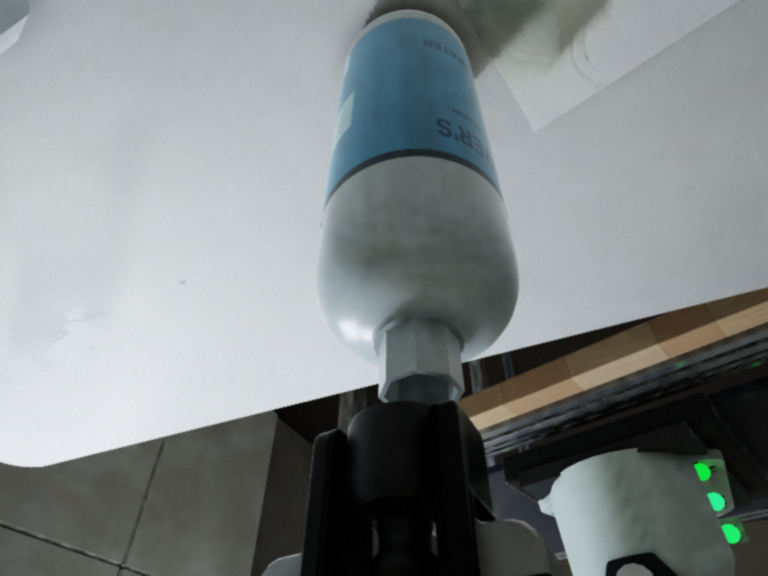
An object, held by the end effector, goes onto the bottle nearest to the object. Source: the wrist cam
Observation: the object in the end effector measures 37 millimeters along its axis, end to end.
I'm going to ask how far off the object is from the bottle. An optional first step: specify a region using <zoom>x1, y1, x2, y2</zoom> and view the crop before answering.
<zoom>260, 286, 550, 576</zoom>
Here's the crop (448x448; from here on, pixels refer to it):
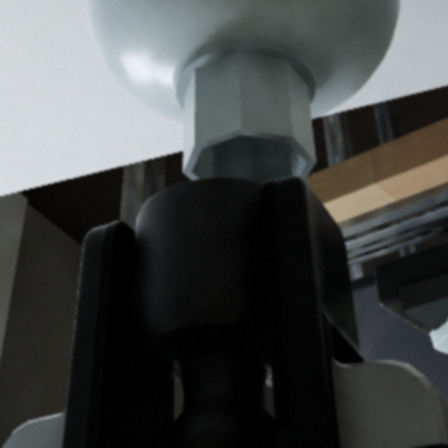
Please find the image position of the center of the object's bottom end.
(219, 217)
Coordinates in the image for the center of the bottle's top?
(248, 167)
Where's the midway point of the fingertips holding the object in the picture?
(215, 227)
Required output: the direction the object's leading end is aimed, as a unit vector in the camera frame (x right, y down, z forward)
[0.00, -0.73, 0.69]
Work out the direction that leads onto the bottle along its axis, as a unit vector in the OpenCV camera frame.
[0.01, -0.73, 0.69]
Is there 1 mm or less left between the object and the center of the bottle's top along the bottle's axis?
No
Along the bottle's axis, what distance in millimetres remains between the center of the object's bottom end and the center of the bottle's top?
7.1 mm
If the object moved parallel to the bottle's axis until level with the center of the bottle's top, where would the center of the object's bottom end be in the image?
(218, 180)
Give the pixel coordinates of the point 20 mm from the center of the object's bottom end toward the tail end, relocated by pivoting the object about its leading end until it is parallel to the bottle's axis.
(220, 339)
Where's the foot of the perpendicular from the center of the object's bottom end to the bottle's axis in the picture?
(250, 205)
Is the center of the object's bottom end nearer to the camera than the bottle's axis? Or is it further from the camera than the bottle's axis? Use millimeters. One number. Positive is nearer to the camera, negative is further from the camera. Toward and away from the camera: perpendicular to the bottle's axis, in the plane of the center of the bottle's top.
-4.0
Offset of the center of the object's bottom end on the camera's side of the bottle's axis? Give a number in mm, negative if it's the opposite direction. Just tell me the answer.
-4.0
